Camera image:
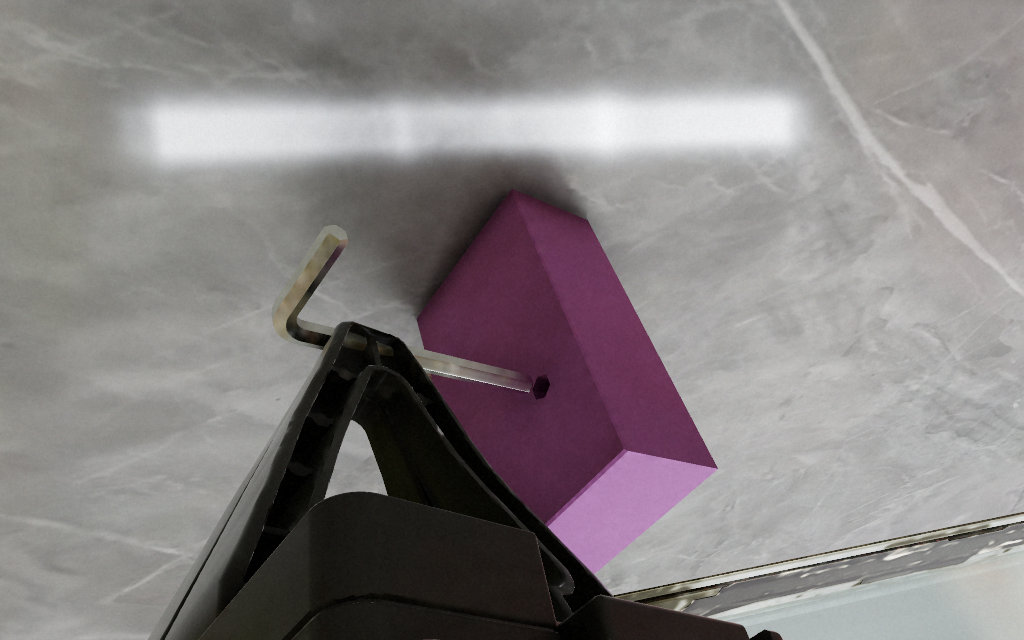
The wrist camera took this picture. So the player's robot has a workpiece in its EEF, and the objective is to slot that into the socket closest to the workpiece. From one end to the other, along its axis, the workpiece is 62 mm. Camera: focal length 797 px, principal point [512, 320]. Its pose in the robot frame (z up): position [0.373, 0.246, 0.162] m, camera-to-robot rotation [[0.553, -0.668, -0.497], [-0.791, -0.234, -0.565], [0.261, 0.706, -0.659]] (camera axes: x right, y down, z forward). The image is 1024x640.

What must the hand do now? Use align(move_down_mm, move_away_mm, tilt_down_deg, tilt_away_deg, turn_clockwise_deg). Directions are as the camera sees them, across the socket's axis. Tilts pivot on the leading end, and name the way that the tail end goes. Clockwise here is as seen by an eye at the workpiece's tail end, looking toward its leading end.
align(-0.2, -0.2, 0, 5, 0)
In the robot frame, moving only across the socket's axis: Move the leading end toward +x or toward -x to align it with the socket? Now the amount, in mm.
0.3 mm +x
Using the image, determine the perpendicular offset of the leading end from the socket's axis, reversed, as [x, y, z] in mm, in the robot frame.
[0.3, 0.0, 0.0]
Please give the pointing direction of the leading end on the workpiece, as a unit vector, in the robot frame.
[-0.06, -1.00, -0.06]
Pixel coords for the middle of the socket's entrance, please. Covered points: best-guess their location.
[541, 387]
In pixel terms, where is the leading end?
[527, 384]
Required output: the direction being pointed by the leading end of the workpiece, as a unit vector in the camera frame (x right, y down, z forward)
[0.74, 0.23, 0.63]
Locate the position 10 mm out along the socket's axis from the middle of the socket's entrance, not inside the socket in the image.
[505, 378]
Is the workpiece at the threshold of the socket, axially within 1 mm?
no
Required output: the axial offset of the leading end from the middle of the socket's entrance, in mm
3.5
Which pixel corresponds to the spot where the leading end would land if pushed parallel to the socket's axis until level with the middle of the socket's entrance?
[540, 387]
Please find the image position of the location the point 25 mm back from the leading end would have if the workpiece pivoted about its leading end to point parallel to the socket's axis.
[432, 361]
